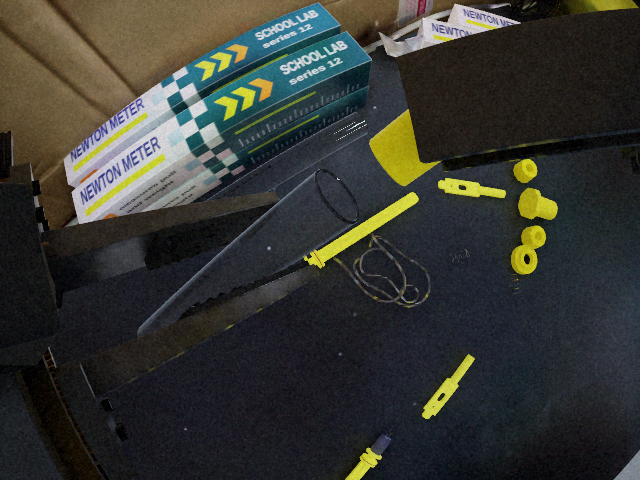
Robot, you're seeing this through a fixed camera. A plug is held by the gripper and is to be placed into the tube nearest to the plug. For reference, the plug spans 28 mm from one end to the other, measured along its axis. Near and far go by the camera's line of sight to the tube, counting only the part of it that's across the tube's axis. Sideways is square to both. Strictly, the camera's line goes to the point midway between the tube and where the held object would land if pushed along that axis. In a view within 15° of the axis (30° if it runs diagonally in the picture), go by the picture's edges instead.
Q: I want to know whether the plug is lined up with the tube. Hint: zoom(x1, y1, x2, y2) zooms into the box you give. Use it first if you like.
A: zoom(290, 90, 440, 240)
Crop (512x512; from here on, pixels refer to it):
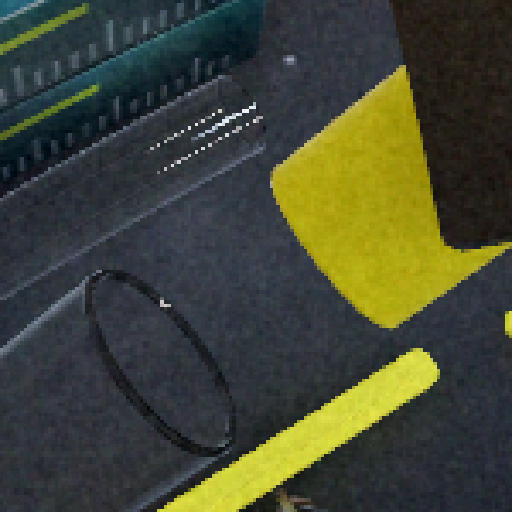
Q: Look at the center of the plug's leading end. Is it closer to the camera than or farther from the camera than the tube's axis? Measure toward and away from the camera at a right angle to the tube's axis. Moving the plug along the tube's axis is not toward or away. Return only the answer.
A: Farther
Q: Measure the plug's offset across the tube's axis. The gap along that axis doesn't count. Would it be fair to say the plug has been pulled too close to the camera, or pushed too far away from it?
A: pushed
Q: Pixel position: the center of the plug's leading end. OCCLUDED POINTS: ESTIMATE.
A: [333, 249]
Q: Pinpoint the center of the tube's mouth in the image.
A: [166, 358]
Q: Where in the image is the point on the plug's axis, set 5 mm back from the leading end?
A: [381, 213]
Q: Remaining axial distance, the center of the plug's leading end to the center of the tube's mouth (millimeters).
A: 16 mm
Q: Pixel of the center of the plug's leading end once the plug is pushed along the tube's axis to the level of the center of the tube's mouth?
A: [182, 358]
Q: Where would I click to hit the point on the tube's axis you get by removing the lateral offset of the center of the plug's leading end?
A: [321, 246]
